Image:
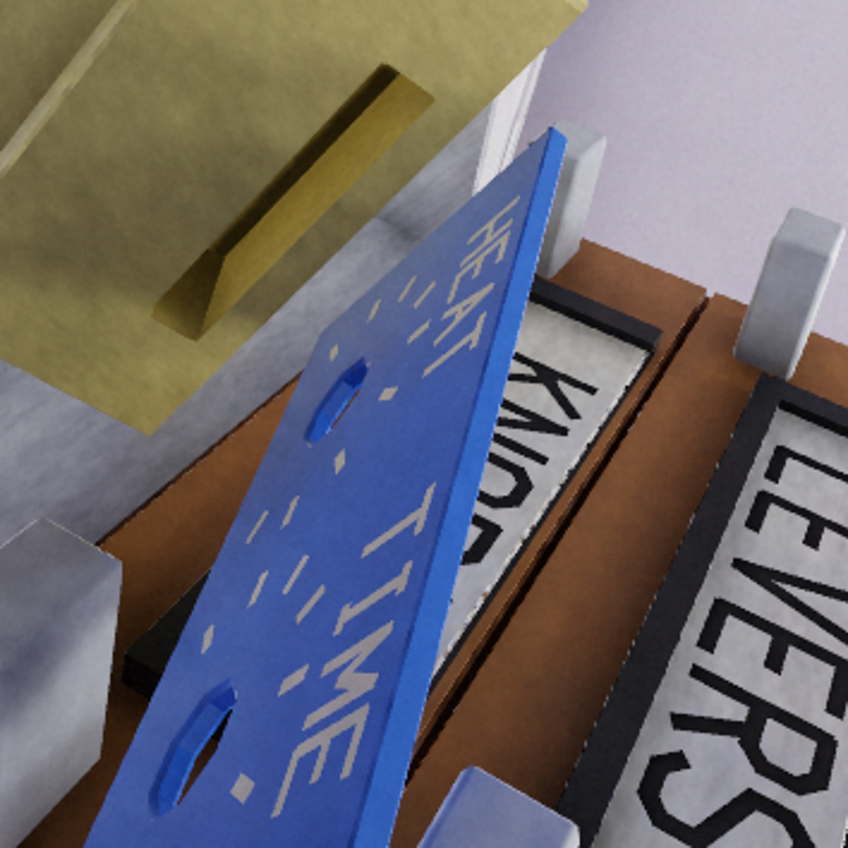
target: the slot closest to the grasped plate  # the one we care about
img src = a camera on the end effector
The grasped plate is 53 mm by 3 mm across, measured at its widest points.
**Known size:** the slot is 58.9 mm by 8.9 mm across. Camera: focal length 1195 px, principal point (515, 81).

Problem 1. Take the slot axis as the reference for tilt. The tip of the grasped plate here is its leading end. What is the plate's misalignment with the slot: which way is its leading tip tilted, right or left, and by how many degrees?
Right, 10 degrees
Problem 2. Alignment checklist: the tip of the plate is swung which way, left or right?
right
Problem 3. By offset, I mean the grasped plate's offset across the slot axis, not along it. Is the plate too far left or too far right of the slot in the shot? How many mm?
Right, 22 mm
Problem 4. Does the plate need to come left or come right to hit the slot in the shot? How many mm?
Left, 22 mm
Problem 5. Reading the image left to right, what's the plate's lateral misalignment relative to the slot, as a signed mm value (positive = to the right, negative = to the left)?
+22 mm
